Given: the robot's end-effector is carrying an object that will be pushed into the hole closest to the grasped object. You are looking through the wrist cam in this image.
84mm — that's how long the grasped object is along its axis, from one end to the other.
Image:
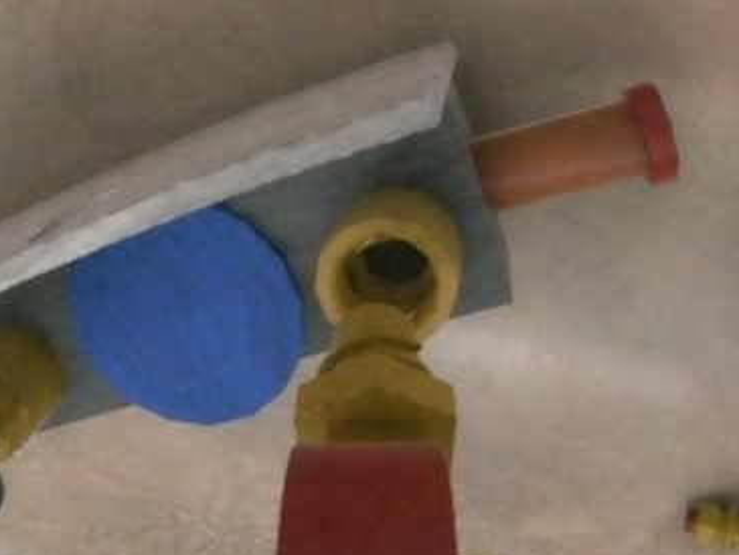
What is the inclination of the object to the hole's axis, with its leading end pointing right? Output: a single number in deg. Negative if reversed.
-10

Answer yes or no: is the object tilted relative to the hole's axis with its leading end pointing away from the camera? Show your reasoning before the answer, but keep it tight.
Leading end at (374, 332)
30 mm back along its center line: (375, 456)
If it were straight, that would be at (348, 423)
The difference has a component of 27.1 px away from the camera
At about 5.45 px/mm, that's 27.1 / 5.45 = 5.0 mm
Its tail end leans asin(5.0 / 30) = 10° that way, so its leading end points towards the camera
So: no

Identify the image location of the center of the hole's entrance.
(385, 286)

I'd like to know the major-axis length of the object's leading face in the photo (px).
80 px

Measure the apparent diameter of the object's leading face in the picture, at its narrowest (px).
62 px

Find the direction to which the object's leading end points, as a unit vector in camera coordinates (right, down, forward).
[0.02, -0.69, 0.72]

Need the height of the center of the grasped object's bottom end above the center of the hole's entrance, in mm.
20.8 mm

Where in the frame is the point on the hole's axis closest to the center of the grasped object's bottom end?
(371, 331)

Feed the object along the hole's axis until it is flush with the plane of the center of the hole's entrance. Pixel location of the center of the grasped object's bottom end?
(388, 286)
